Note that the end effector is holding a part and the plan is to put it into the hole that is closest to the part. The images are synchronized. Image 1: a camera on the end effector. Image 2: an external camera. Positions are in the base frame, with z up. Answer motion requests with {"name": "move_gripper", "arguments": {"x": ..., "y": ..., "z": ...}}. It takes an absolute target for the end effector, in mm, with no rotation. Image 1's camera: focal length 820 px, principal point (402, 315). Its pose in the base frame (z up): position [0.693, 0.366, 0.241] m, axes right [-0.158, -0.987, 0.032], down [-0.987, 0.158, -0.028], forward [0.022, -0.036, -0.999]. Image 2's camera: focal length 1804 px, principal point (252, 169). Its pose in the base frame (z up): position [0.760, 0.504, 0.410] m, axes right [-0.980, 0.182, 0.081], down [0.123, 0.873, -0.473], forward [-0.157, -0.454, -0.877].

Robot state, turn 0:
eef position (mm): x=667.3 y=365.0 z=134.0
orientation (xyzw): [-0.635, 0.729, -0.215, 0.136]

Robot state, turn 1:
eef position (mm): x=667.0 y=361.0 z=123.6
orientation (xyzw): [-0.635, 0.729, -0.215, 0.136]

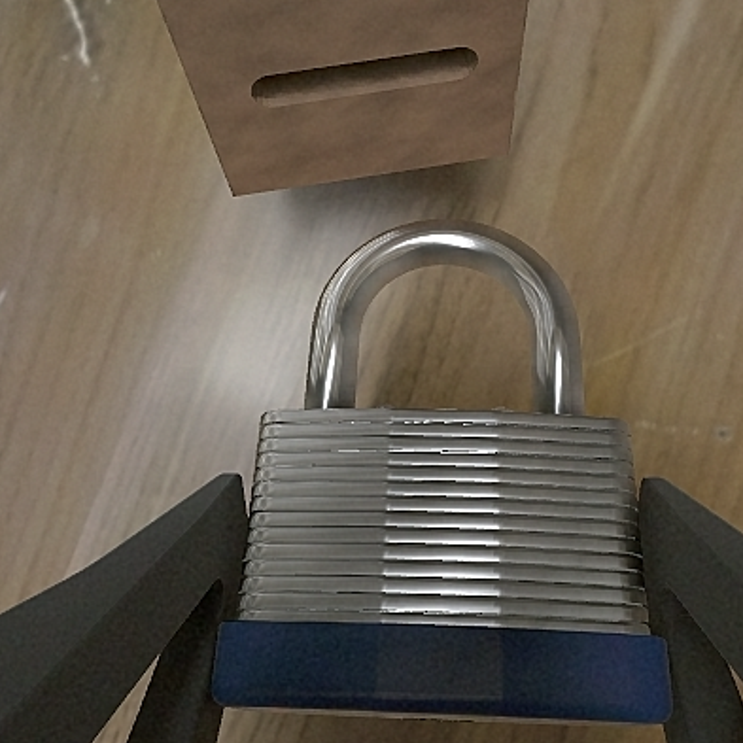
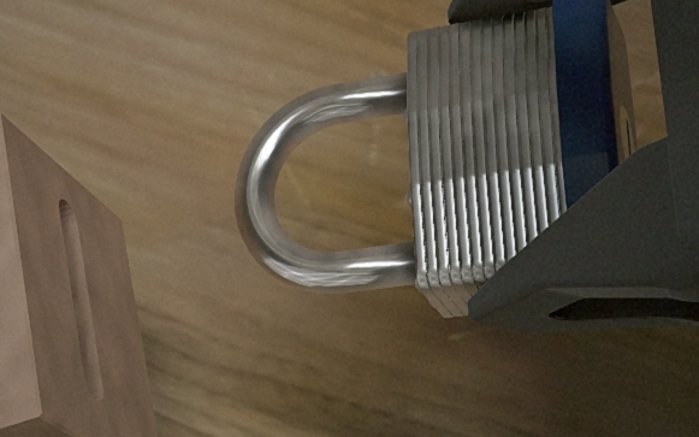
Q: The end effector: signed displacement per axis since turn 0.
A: x=-0.3 y=-4.0 z=-10.4

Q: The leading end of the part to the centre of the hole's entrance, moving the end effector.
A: {"name": "move_gripper", "arguments": {"x": 698.2, "y": 370.1, "z": 108.8}}
